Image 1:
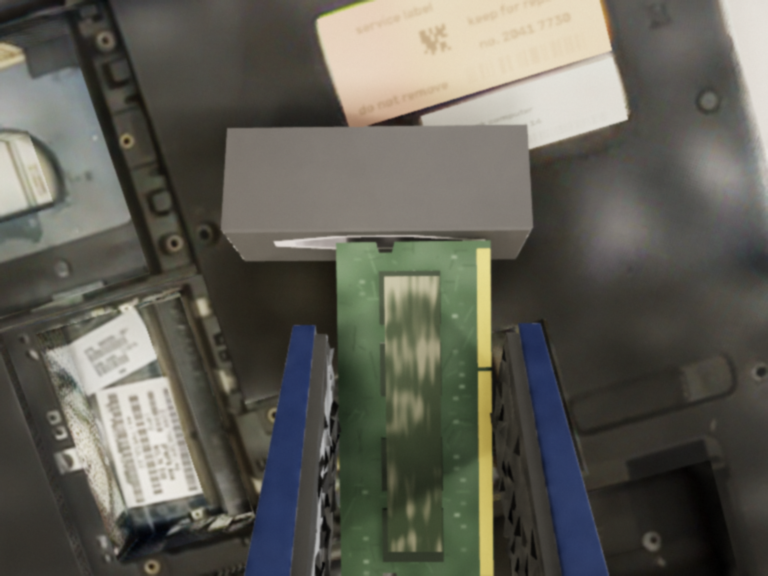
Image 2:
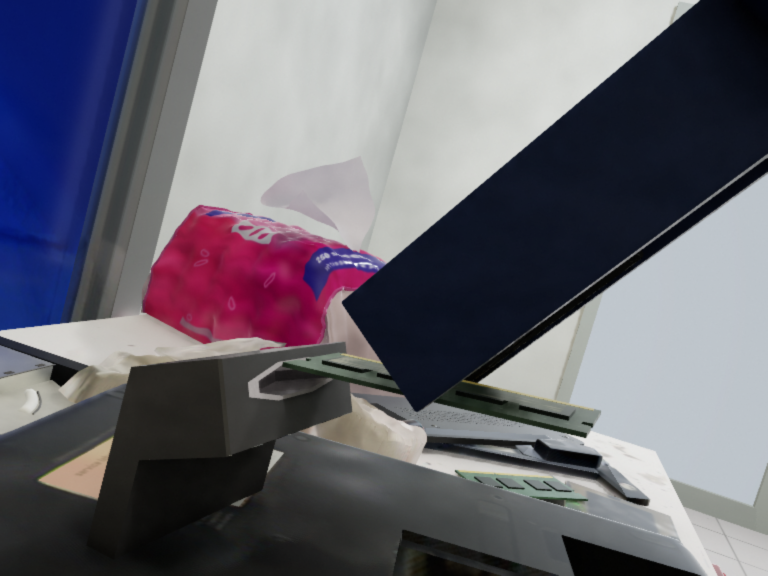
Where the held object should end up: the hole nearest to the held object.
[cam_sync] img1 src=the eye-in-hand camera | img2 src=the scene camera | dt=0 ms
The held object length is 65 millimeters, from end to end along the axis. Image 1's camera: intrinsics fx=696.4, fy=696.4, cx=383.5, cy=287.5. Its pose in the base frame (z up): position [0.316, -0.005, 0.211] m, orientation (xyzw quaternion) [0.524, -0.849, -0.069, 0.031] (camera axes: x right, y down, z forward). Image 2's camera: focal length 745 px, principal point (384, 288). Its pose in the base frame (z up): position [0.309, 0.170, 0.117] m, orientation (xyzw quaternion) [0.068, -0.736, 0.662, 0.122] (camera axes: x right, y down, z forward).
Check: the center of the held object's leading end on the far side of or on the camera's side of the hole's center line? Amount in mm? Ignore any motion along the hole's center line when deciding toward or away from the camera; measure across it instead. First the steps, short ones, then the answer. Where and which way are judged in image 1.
Image 1: leading end at (413, 241), hole at (379, 242)
Image 2: leading end at (312, 359), hole at (296, 377)
Let g be the gap along the axis, d the offset away from image 1's camera, and s the offset to the right in image 1
s ≈ 6.5 mm
In image 1 it looks -0.2 mm out along the axis: 0.95 g + 0.31 d - 0.01 s = -0.2
In image 2 it looks -3.9 mm across the axis (down is positive): 1.0 d - 0.06 s = -3.9
Solving: g = 1.0 mm, d = -3.5 mm
Answer: 3.5 mm to the camera's side
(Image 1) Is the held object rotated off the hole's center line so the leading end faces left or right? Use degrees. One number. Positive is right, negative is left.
0
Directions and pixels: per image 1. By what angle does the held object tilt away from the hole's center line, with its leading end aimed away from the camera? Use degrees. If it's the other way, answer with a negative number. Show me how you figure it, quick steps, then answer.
If it were straight, the held object would be seen about 72° from end-on
It's seen about 88° from end-on
Its tail end leans 88 - 72 = 16° away from the camera, so its leading end points towards the camera
Answer: -16
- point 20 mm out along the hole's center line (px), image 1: (379, 344)
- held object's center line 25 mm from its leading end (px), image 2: (411, 381)
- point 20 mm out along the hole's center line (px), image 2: (377, 370)
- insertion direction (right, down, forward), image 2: [-0.92, 0.11, 0.37]
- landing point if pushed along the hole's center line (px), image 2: (308, 359)
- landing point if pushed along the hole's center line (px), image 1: (412, 236)
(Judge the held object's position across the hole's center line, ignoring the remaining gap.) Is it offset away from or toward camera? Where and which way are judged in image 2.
Away
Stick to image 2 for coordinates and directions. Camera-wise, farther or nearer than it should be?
Farther
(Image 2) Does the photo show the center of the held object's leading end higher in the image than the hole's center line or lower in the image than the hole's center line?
higher
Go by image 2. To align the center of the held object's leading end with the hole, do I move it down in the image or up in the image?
down
